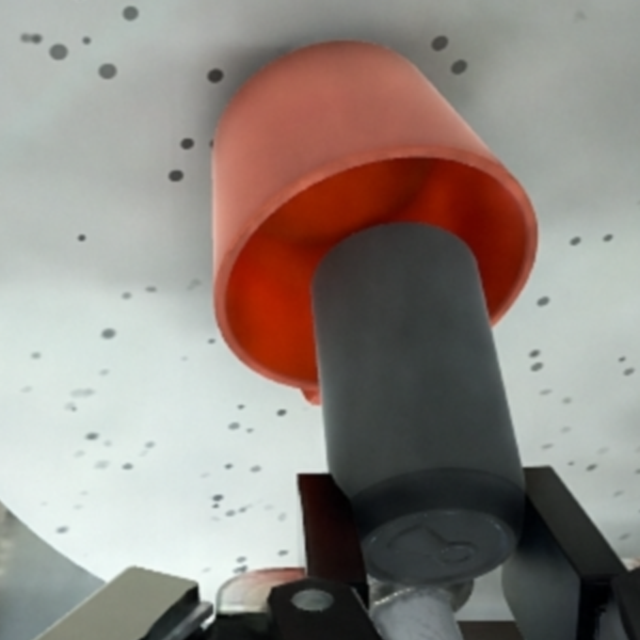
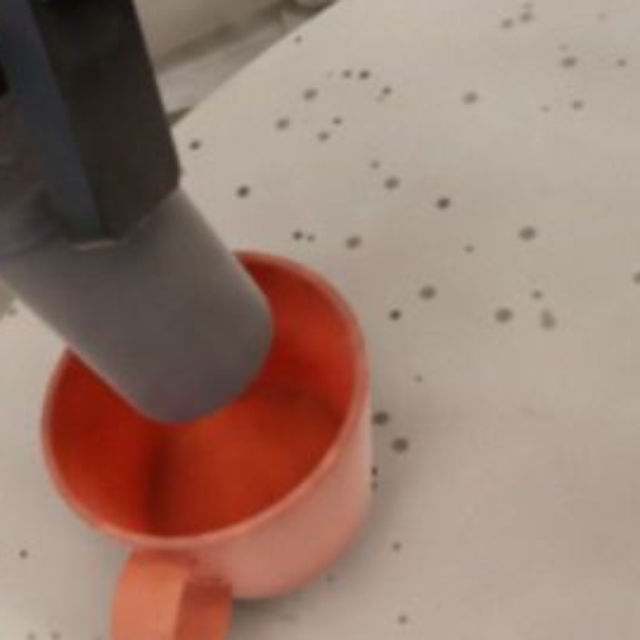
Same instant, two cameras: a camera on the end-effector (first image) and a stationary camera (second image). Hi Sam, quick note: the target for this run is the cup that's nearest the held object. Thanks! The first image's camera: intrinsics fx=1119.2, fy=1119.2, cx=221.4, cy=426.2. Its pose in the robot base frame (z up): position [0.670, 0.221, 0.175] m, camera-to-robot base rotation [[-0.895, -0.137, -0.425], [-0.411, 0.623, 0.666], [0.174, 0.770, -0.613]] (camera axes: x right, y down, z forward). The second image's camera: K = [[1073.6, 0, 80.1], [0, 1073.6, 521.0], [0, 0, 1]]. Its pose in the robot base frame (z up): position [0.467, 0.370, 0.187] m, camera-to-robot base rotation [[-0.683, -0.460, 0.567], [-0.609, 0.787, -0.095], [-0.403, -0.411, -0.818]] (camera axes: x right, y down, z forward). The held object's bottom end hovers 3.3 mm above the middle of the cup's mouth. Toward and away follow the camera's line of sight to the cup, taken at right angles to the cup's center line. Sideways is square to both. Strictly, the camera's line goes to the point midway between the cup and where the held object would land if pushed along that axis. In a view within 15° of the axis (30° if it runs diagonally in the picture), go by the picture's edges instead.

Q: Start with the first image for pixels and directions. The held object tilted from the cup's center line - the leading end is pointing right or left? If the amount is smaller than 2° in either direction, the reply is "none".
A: right

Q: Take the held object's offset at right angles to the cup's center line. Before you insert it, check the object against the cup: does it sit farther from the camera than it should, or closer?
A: Closer

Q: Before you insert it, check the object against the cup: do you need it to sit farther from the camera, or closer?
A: Farther

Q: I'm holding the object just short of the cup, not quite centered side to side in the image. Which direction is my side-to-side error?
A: Rightward.
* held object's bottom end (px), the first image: (392, 275)
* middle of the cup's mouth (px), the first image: (377, 284)
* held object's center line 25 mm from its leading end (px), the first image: (410, 392)
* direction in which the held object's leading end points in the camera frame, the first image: [-0.02, -0.80, 0.59]
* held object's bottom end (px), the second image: (200, 354)
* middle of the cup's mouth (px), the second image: (193, 390)
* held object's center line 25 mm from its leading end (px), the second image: (123, 270)
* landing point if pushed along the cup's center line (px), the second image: (206, 364)
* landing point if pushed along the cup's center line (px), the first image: (387, 262)
